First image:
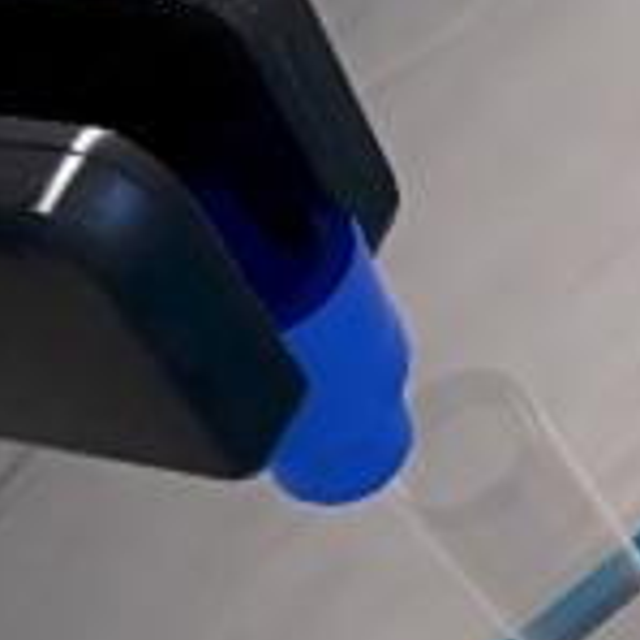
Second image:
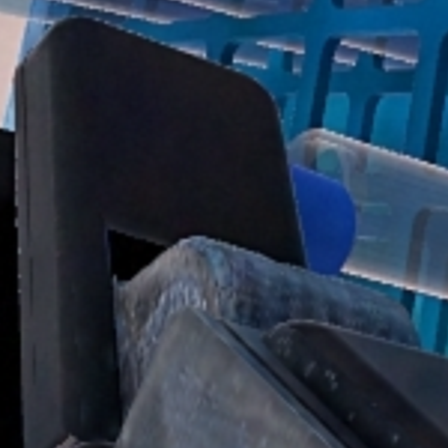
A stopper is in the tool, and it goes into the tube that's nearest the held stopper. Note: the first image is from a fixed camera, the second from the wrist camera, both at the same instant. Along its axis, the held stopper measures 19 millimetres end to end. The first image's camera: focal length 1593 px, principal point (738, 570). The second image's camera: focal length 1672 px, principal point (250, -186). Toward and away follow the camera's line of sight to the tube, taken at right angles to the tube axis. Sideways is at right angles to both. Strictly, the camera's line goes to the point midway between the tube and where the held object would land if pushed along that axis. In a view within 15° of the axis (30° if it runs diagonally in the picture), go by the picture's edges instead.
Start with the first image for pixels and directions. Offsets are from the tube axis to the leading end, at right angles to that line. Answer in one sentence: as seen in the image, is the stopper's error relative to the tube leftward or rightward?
Its error is leftward.
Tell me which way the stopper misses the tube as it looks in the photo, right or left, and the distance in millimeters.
Left, 5.9 millimeters
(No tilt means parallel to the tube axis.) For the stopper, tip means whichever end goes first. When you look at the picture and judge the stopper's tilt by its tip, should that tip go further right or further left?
The tip should go further right.
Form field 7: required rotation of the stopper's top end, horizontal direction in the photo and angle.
Left, 10°
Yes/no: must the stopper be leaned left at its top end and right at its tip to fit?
yes
